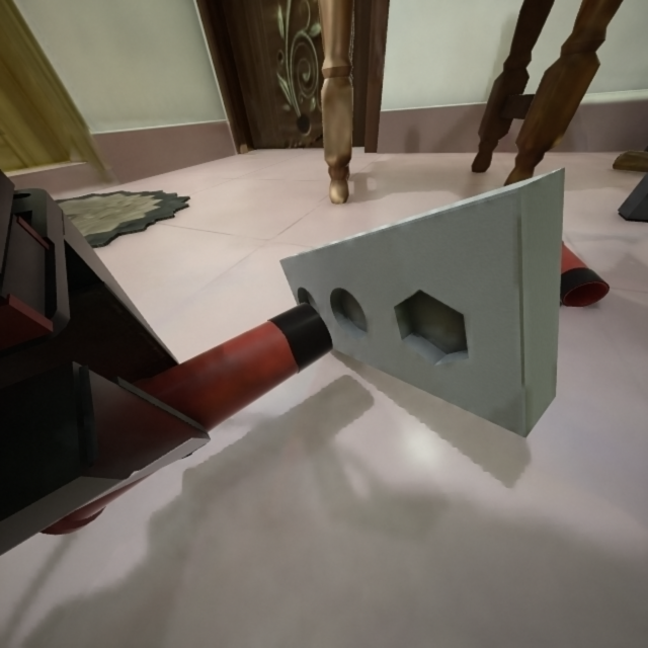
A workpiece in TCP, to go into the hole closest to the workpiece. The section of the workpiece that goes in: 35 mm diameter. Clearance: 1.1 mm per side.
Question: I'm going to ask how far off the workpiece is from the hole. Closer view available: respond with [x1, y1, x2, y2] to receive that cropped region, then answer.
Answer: [80, 120, 410, 450]
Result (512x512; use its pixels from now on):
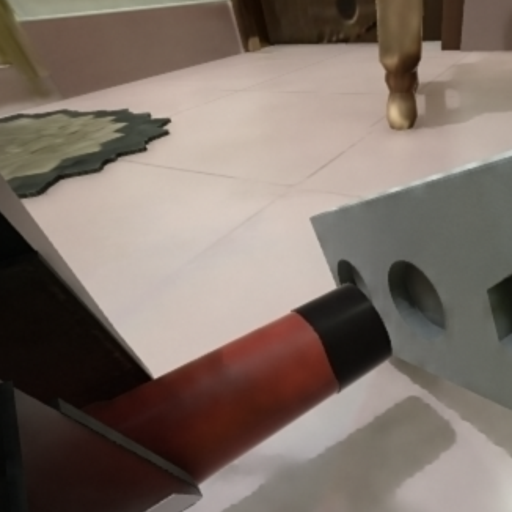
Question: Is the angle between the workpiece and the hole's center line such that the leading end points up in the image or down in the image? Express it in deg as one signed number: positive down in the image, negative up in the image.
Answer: -1
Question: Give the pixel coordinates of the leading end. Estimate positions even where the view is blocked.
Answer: (366, 322)
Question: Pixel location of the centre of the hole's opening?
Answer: (414, 301)
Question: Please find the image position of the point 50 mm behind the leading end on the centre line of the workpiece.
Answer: (248, 390)
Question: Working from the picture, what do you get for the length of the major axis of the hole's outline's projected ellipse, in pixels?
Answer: 89 px
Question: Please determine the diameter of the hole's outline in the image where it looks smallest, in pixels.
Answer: 44 px
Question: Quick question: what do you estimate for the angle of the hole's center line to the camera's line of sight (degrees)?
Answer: 61°
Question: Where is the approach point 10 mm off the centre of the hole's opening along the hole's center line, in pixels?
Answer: (395, 312)
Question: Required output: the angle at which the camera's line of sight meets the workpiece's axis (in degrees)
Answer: 72°
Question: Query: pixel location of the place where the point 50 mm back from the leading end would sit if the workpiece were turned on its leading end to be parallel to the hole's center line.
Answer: (247, 387)
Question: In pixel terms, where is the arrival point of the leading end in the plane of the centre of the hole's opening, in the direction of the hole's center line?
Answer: (410, 297)
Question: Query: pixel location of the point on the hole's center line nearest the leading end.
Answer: (370, 326)
